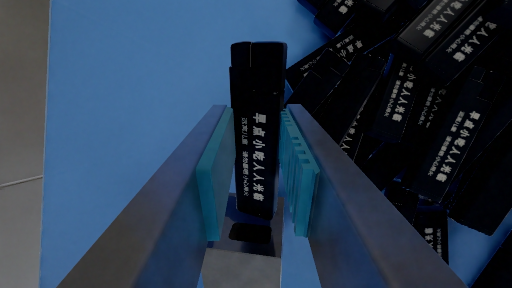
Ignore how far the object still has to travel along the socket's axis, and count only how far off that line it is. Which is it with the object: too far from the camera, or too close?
Too far from the camera, 6.3 mm.

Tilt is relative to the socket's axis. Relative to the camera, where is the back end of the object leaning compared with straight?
Toward the camera

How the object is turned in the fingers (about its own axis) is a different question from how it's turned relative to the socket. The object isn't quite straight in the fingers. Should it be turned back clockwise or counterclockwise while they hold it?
It should be turned back counterclockwise, 23 degrees.

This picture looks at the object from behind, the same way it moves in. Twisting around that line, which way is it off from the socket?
Clockwise.

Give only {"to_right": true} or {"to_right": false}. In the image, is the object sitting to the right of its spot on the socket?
{"to_right": true}

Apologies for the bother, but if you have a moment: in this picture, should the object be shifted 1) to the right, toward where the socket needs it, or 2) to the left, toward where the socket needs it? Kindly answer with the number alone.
2

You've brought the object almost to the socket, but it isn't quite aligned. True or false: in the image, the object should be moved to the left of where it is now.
True
